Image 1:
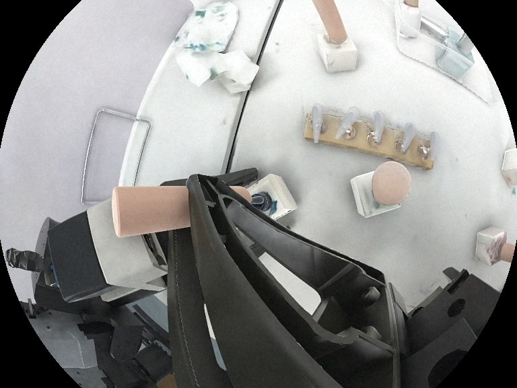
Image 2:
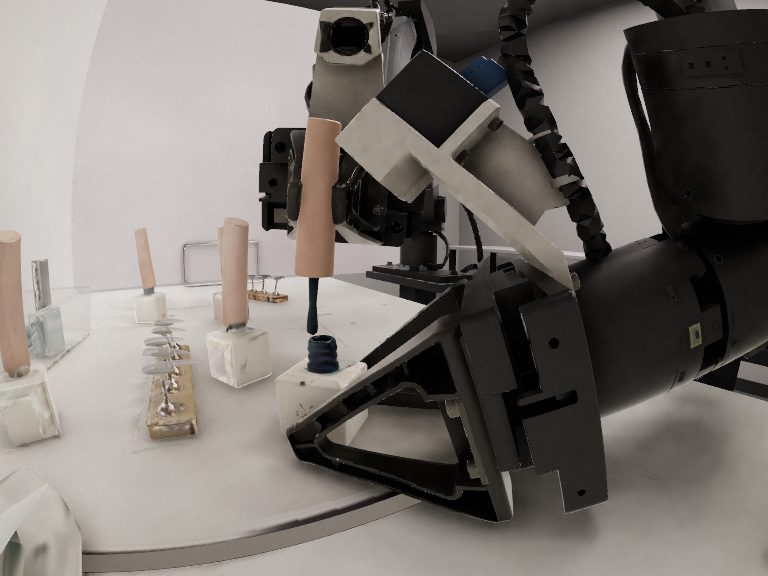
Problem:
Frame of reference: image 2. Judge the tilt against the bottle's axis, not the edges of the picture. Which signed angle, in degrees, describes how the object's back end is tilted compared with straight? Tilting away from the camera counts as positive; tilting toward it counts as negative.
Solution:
-4.4°
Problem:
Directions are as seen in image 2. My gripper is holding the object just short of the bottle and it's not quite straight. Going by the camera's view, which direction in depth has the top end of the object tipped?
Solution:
Toward the camera
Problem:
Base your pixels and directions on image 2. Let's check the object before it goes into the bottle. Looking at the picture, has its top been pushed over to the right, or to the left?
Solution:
Right
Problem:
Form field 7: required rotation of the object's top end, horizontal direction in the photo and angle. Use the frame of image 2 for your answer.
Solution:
Left, 3.4°
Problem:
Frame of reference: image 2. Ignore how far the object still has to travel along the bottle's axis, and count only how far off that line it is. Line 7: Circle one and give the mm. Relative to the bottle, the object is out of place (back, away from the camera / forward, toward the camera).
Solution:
Back, away from the camera, 2 mm
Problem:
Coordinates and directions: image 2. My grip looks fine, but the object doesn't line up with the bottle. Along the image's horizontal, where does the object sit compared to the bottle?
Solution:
To the left of it.
